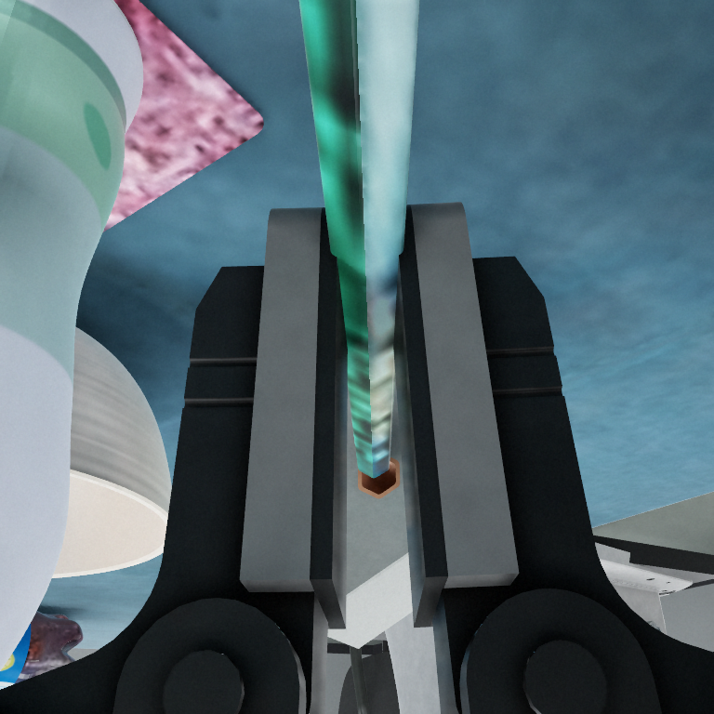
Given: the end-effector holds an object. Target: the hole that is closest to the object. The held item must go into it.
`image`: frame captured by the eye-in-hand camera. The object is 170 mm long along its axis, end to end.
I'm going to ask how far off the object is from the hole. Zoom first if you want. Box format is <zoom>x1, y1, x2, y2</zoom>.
<zoom>290, 420, 420, 550</zoom>
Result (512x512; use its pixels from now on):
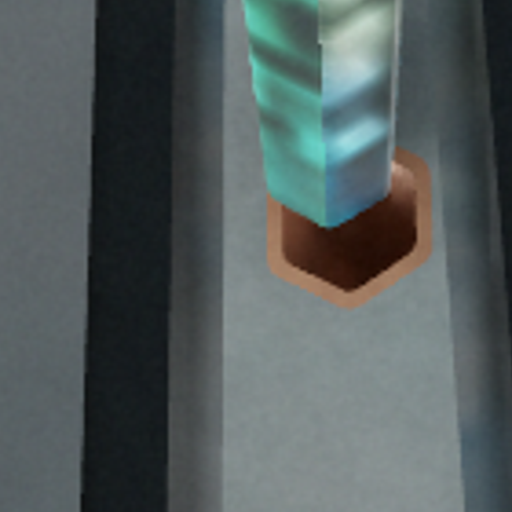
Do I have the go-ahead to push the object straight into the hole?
Not yet. Swing the object's tail end 14.6 degrees to the left and 7.3 degrees toward the top of the picture, pivoting on its leading end. Move the object 2.0 mm toward the bottom of the picture. Then slide it straight in.
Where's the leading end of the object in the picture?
[328, 161]
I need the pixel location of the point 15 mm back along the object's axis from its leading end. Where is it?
[326, 92]
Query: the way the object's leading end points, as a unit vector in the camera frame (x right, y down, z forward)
[0.03, 0.37, 0.93]
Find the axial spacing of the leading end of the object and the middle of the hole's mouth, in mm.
3.4
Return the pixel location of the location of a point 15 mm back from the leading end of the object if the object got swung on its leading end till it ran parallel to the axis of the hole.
[250, 60]
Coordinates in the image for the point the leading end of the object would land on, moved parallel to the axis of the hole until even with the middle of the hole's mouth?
[344, 182]
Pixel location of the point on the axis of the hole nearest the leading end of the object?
[332, 196]
